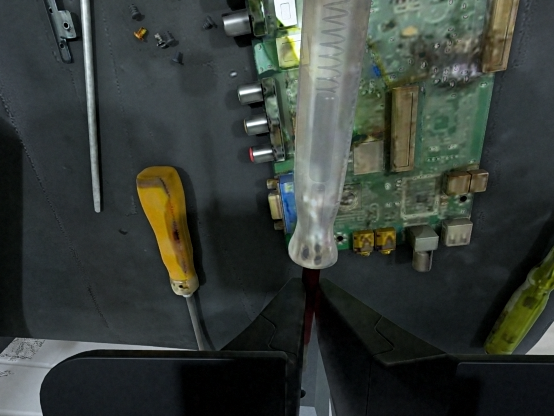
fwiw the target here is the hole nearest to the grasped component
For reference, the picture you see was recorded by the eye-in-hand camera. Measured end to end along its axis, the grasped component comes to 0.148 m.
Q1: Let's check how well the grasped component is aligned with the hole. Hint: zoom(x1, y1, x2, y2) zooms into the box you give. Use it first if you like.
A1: zoom(250, 296, 370, 416)
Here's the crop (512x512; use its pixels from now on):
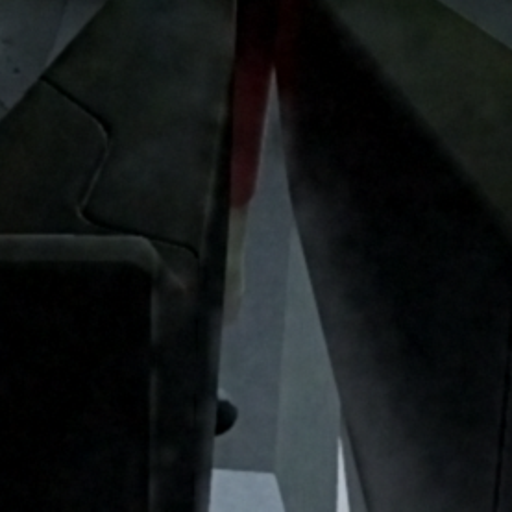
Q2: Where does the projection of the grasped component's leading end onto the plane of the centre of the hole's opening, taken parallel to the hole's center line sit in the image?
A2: (241, 407)
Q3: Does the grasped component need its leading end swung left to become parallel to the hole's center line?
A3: no
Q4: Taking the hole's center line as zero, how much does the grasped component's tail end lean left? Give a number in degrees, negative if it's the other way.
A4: -11
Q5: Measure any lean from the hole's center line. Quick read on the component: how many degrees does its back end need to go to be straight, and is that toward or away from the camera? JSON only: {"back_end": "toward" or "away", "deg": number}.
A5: {"back_end": "away", "deg": 8}
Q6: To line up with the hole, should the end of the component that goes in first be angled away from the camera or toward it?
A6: toward
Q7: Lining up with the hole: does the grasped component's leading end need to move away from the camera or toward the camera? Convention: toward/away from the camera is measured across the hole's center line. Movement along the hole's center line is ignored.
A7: away
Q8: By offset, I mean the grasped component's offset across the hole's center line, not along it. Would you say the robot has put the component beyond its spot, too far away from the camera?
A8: No
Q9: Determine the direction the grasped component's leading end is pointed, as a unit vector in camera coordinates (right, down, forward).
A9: [-0.01, 0.84, 0.54]
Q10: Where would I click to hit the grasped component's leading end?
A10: (219, 327)
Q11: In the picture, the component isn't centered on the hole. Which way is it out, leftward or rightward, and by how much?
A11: Rightward, 3.3 mm
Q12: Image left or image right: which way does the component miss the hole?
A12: Image right
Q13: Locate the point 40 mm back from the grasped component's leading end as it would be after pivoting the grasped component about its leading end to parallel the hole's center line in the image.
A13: (140, 40)
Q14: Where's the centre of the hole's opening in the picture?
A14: (209, 411)
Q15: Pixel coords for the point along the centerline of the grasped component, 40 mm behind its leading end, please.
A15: (246, 67)
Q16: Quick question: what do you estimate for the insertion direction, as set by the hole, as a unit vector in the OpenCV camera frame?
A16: [0.21, 0.87, 0.45]
